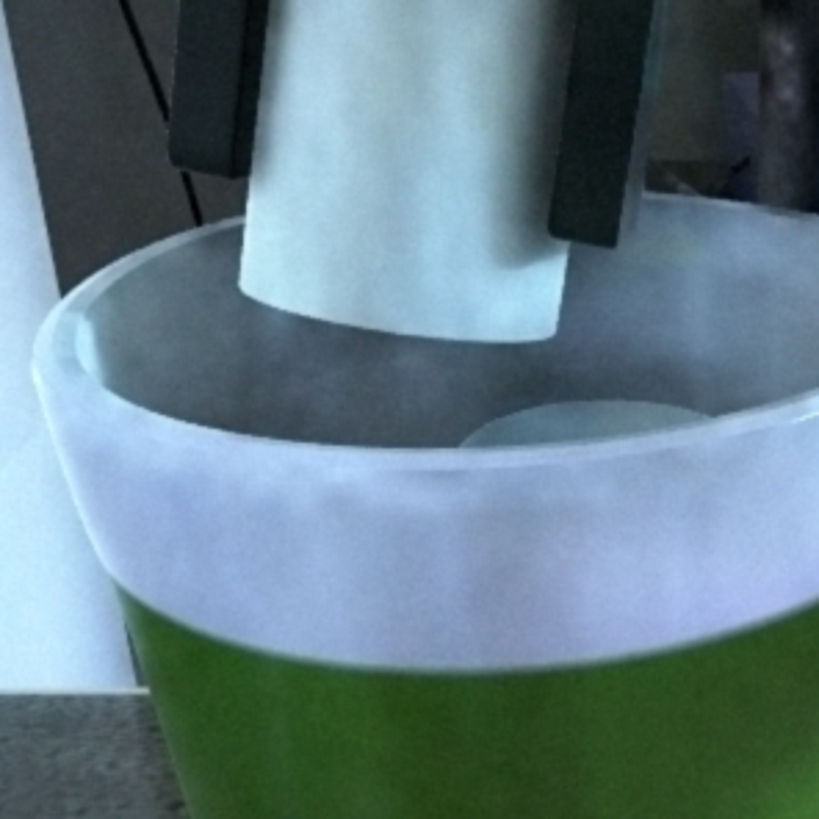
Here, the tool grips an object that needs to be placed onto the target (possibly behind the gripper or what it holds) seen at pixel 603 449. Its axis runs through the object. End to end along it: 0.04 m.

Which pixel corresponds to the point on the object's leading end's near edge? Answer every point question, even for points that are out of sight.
(394, 334)
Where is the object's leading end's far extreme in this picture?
(405, 287)
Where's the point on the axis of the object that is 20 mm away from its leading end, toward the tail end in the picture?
(424, 122)
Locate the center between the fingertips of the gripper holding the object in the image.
(411, 208)
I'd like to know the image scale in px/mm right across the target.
8.8
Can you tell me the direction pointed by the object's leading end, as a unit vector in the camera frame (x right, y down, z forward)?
[-0.16, 0.95, 0.26]
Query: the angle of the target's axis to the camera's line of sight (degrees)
66.8°
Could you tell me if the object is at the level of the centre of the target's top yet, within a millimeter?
No
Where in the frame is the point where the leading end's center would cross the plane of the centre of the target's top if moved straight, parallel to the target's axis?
(411, 446)
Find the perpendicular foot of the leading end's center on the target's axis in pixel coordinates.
(601, 309)
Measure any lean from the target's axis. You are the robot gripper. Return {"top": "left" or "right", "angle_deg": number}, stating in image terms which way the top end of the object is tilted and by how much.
{"top": "right", "angle_deg": 11.3}
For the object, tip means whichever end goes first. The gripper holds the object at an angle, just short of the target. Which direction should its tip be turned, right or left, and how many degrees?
Right, 11.3 degrees
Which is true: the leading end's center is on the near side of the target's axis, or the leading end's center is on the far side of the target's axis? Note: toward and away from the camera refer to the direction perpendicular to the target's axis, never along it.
Far side
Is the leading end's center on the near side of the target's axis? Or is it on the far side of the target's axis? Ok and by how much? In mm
Far side, 3 mm
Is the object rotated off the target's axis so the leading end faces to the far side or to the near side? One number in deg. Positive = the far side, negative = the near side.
-9.1
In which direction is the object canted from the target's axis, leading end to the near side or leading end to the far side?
Near side
